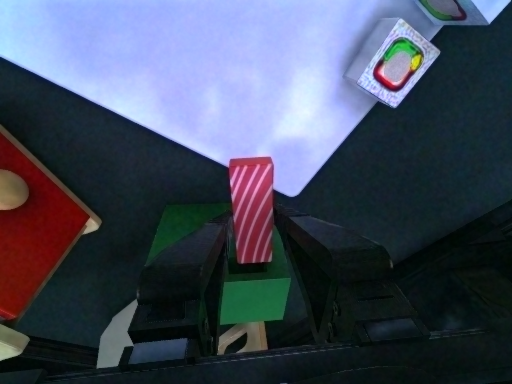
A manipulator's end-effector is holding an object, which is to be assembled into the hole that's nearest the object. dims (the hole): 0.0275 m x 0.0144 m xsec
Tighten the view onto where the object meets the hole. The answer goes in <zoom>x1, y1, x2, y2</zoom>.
<zoom>140, 150, 340, 350</zoom>
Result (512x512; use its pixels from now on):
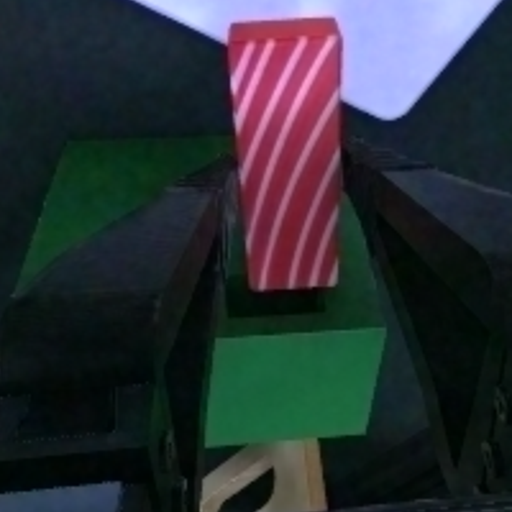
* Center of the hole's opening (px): (274,293)
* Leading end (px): (293,274)
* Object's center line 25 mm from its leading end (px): (290,205)
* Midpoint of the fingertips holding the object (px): (287,156)
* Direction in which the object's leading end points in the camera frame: [0.03, 0.86, 0.51]
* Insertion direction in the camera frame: [-0.04, 0.82, 0.58]
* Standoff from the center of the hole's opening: 3.9 mm
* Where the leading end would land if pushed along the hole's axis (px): (292,283)
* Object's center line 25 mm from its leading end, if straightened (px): (296,210)
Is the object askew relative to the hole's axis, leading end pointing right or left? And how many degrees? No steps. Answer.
4° right
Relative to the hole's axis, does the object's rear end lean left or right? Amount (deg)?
4° left
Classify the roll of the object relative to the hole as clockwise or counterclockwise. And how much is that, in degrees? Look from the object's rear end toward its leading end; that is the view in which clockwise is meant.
2° clockwise
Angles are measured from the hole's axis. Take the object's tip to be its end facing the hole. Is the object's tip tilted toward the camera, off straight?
Yes.
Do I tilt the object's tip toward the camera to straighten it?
No.
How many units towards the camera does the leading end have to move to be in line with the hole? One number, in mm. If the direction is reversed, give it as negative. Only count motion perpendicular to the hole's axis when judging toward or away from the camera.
3.6
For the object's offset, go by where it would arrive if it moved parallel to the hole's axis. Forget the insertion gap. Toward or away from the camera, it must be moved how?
Toward the camera
